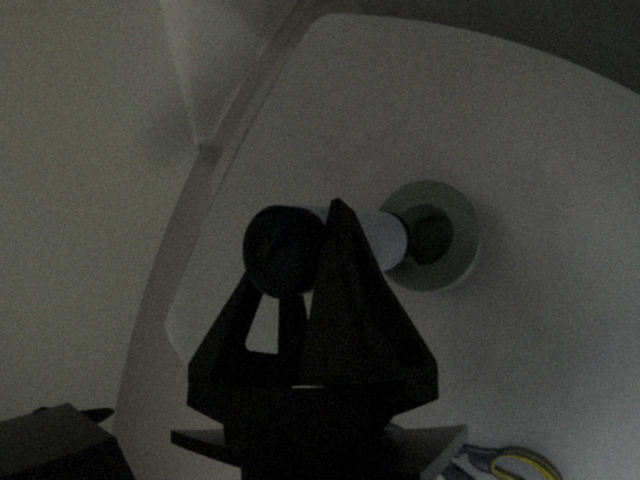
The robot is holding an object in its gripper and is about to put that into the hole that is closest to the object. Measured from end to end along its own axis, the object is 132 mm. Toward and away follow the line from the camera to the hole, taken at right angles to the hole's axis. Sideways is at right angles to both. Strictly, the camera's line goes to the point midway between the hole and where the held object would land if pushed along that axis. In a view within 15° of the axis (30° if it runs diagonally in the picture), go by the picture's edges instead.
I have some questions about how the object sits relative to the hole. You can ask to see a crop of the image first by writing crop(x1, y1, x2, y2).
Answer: crop(170, 50, 500, 380)
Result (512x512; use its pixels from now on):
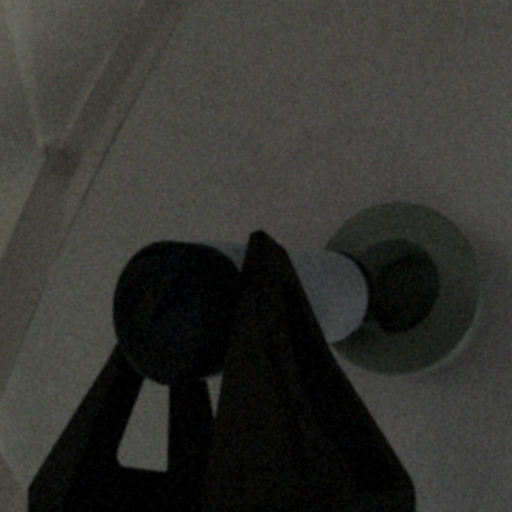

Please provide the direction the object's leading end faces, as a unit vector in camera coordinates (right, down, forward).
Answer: [0.53, -0.04, 0.85]

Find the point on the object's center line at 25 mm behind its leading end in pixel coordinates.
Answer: [312, 298]

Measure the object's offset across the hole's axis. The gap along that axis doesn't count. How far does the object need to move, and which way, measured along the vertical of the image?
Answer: 16.6 mm toward the top

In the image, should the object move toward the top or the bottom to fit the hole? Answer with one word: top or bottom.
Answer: top

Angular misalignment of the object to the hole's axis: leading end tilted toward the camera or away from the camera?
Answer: away

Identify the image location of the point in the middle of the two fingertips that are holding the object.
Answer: [215, 263]

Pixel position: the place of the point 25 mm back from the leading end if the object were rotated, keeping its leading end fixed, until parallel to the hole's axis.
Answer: [311, 288]

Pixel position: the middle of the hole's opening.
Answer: [392, 286]

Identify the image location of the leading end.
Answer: [332, 296]

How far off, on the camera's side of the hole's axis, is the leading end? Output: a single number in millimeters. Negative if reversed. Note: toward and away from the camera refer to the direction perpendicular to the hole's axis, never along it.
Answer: -23.9

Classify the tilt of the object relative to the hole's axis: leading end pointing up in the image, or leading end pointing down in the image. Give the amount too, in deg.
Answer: 8.9° up

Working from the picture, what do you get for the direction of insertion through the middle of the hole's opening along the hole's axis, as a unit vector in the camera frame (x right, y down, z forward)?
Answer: [0.55, 0.14, 0.83]

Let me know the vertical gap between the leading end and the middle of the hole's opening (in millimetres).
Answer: 4.5

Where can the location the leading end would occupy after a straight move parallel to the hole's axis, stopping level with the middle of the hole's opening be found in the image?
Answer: [335, 297]
